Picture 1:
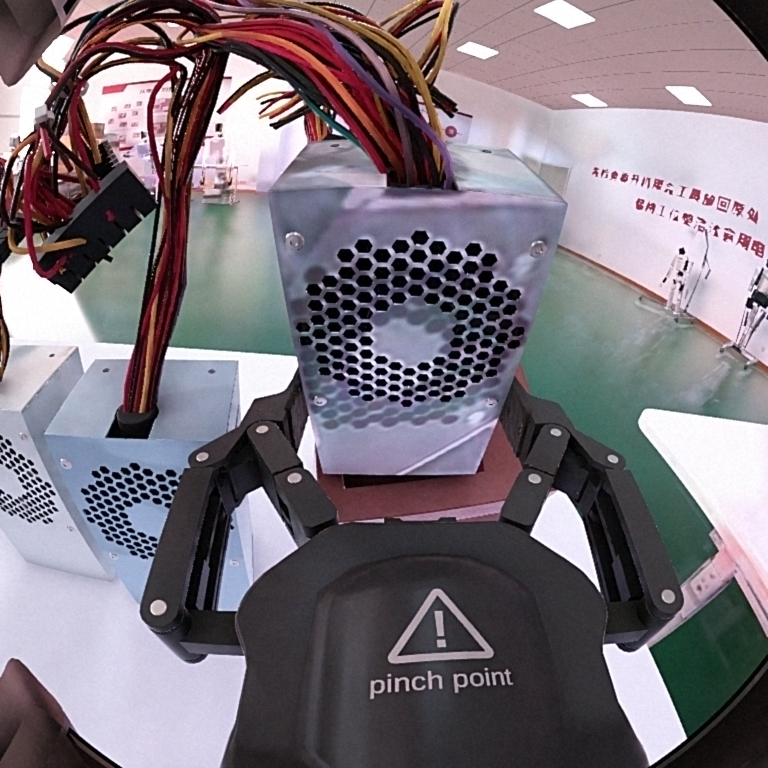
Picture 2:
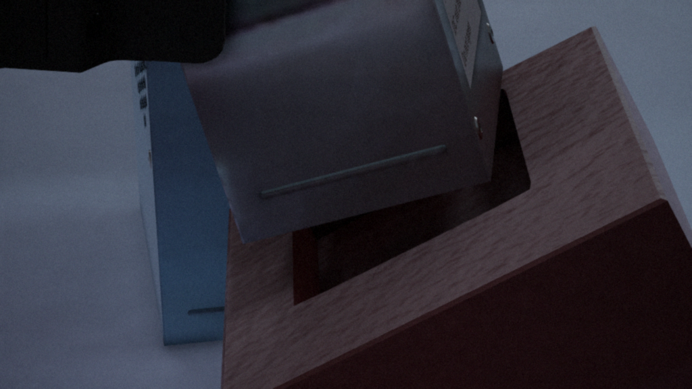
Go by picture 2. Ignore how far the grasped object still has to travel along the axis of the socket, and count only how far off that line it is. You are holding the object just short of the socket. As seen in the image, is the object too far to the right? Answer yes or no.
No
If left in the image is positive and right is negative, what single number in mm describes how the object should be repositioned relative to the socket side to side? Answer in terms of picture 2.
-1 mm
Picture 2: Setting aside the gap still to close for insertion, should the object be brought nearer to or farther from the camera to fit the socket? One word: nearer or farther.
nearer
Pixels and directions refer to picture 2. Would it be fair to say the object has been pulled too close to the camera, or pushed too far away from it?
pushed
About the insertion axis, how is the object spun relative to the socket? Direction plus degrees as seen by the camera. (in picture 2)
CW 7°
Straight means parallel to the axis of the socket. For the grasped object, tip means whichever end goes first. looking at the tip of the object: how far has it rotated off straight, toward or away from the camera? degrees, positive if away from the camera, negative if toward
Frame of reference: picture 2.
+2°
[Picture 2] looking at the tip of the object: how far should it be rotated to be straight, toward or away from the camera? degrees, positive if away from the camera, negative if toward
-2°
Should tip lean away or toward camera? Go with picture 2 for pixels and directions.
toward
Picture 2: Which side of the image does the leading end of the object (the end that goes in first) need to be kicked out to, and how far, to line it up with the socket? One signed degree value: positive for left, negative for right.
-10°
